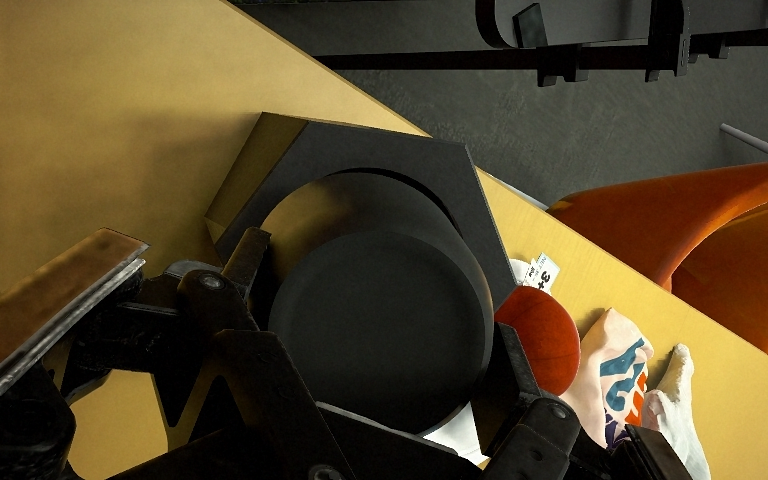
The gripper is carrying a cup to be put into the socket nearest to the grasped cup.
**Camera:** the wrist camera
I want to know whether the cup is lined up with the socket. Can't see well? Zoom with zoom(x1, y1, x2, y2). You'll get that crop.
zoom(130, 100, 480, 450)
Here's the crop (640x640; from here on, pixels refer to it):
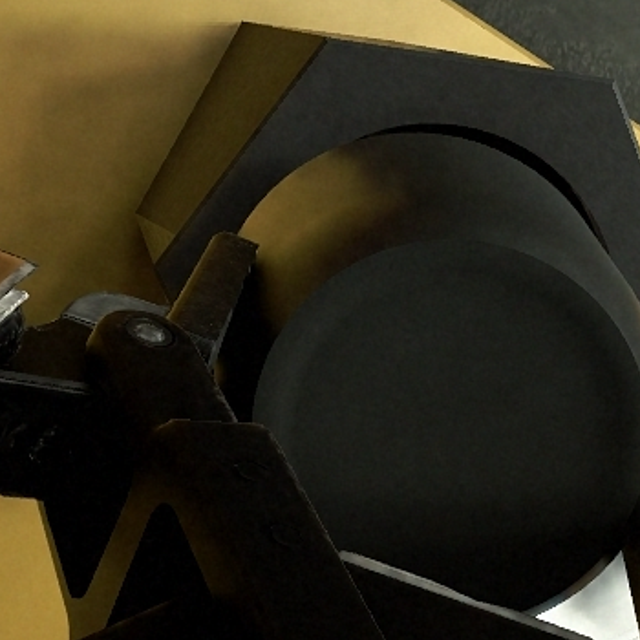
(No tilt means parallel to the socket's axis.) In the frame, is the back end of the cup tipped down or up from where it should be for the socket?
up
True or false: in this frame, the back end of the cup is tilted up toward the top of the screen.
True
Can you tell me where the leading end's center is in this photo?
[420, 334]
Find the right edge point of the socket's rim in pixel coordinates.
[618, 302]
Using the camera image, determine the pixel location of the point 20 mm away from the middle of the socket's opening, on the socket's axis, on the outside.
[438, 326]
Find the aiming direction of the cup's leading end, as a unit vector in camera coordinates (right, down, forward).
[-0.10, -0.12, 0.99]
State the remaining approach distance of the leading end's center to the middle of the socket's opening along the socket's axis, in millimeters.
Hard to tell when looking along the axis: about 17 to 43 mm. A look from the side would settle it.
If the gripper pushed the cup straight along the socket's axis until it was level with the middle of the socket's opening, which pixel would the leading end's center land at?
[419, 302]
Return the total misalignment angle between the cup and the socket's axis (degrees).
5
